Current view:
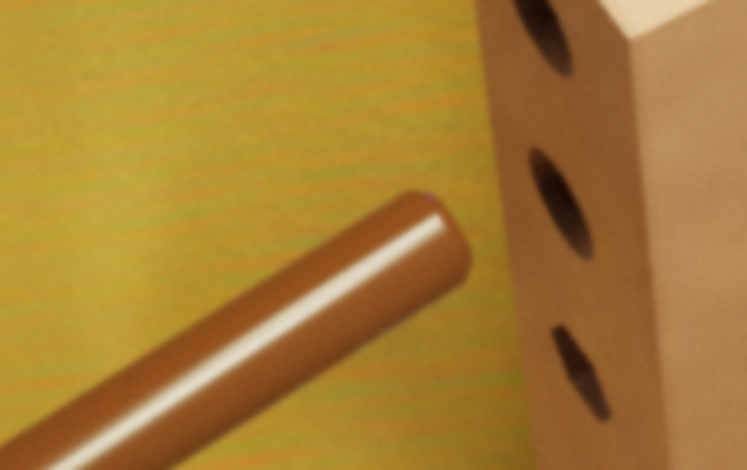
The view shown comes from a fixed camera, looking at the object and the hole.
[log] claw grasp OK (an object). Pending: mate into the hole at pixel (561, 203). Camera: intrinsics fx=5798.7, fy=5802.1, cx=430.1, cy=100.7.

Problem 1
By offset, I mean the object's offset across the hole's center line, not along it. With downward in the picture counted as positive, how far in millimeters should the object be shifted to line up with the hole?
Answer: +1.8 mm

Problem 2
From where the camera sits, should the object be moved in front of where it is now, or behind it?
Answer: behind

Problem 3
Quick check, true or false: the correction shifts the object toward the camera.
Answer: False

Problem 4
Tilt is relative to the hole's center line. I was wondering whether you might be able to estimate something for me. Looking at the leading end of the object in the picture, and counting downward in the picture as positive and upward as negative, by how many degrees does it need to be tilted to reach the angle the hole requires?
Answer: +5°

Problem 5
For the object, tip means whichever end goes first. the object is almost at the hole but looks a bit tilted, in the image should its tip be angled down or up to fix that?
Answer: its tip should be angled down.

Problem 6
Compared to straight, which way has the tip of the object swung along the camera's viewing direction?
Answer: Away from the camera

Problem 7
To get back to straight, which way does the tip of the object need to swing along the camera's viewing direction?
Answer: Toward the camera

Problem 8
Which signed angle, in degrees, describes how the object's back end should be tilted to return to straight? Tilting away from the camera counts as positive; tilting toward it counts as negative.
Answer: +4°
